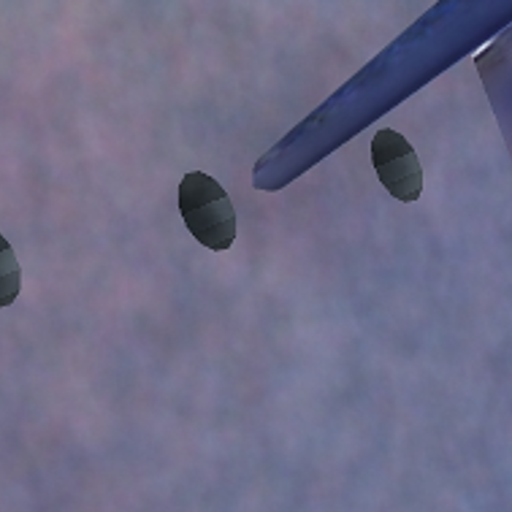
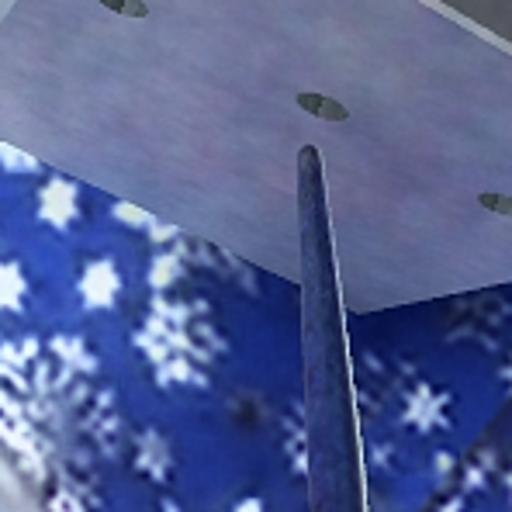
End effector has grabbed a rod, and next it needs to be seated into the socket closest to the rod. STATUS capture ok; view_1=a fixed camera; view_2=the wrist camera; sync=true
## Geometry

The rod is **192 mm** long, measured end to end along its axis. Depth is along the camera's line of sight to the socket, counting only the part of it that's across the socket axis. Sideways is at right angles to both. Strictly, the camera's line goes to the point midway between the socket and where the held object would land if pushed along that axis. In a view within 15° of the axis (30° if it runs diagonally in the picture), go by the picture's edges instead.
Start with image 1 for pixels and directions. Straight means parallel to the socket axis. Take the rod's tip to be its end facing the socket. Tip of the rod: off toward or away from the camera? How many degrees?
Toward, 20.1°
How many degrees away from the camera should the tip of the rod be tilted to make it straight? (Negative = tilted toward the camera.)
20.1°
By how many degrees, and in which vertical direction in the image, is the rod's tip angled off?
14.0° down
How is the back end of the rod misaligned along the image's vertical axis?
Tilted up
